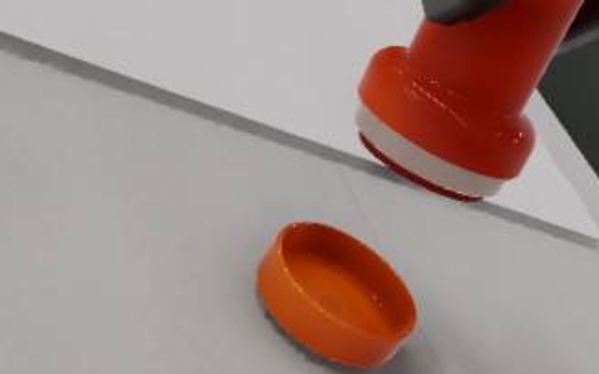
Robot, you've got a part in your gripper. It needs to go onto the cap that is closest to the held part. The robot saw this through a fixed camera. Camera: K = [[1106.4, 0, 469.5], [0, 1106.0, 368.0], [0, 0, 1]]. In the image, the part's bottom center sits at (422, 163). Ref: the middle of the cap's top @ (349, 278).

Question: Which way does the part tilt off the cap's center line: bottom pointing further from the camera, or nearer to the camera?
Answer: nearer
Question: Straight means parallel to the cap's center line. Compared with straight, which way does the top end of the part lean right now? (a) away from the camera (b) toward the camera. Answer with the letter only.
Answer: a
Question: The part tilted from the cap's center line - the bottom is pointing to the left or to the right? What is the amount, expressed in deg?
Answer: right, 9°
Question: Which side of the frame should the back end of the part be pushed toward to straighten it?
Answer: Right
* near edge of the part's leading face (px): (406, 181)
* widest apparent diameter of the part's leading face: 155 px
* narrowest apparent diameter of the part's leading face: 44 px
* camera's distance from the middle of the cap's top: 17.1 cm
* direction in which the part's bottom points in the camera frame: [-0.47, 0.78, 0.41]
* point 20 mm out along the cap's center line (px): (423, 182)
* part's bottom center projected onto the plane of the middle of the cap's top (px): (338, 274)
